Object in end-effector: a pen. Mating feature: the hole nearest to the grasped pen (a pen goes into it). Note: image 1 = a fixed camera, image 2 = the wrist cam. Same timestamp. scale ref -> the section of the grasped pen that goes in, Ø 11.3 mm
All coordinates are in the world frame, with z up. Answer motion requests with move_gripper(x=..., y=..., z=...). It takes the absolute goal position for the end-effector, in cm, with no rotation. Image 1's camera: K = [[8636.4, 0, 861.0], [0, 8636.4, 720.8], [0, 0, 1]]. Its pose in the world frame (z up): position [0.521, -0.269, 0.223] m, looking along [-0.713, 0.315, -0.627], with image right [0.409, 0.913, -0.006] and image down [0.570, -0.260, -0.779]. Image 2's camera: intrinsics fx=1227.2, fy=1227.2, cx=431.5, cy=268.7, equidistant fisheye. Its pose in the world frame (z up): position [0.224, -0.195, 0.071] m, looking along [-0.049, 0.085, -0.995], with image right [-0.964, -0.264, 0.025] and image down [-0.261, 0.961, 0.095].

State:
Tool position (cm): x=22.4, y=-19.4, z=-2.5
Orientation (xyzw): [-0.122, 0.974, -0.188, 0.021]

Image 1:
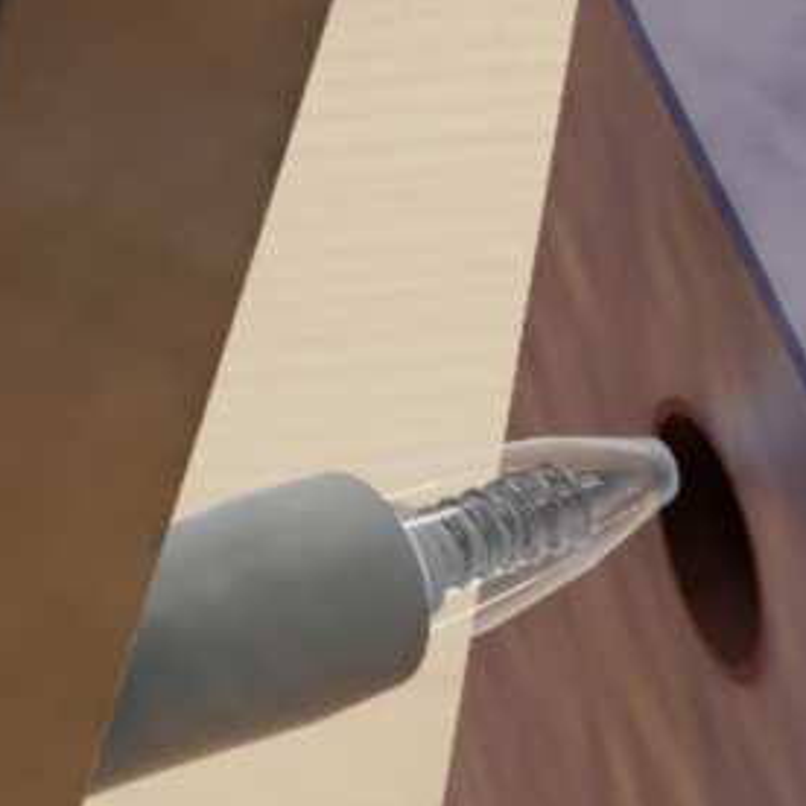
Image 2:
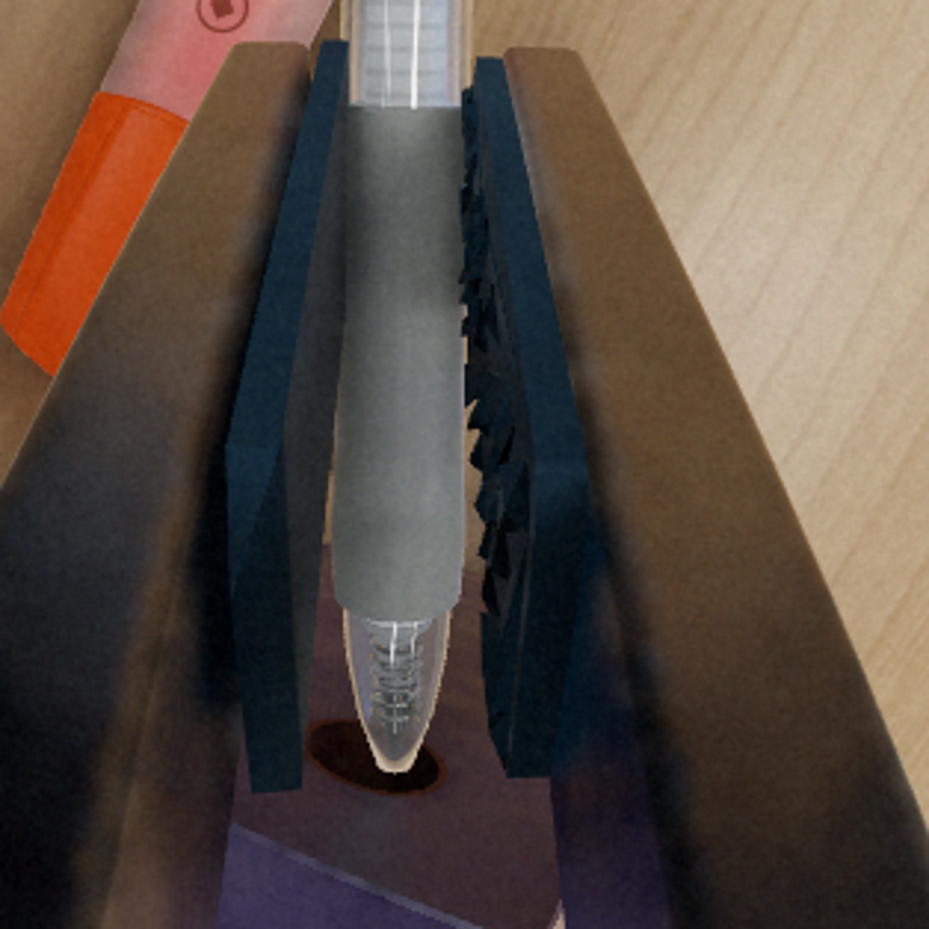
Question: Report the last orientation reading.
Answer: [-0.122, 0.974, -0.188, 0.021]
